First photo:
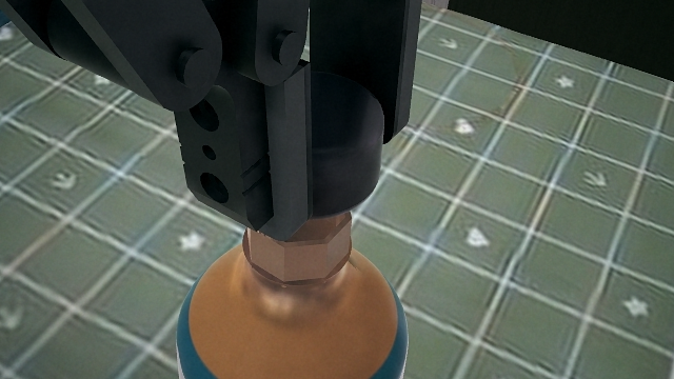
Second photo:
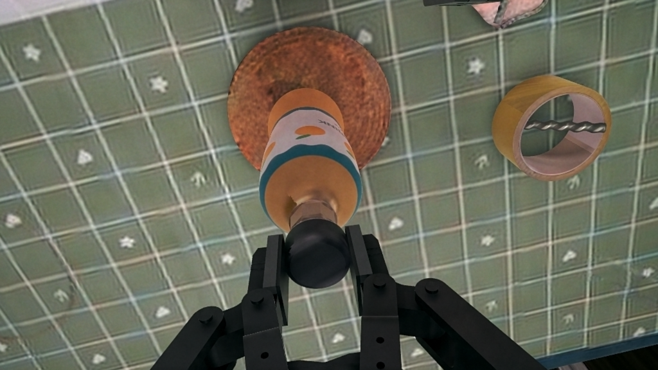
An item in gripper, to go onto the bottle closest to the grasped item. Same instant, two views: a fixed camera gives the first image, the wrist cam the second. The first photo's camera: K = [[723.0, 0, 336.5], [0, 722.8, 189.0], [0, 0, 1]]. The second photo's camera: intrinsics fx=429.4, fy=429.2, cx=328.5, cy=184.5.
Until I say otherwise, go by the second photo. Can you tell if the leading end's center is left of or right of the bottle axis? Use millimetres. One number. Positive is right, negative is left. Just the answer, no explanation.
+1
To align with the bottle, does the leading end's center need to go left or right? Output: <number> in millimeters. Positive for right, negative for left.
-1
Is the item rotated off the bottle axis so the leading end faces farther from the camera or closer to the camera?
closer
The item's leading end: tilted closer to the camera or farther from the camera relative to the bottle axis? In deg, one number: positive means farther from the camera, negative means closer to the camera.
-4.1
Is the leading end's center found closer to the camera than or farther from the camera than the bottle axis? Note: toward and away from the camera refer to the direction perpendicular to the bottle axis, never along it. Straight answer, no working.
closer
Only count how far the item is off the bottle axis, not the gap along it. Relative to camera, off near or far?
Near
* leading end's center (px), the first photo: x=309, y=175
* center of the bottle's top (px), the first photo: x=298, y=207
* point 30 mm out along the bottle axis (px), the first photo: x=303, y=103
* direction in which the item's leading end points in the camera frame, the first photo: [-0.02, 0.74, 0.67]
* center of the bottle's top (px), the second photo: x=314, y=233
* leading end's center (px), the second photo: x=316, y=242
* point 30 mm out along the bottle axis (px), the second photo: x=317, y=269
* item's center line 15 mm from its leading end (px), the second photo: x=317, y=262
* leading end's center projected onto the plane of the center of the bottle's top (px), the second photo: x=315, y=228
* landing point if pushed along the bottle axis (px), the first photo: x=307, y=215
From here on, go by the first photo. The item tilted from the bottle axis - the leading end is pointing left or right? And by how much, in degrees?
right, 3.0°
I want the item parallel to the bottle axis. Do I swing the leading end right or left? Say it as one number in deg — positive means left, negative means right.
+3.0
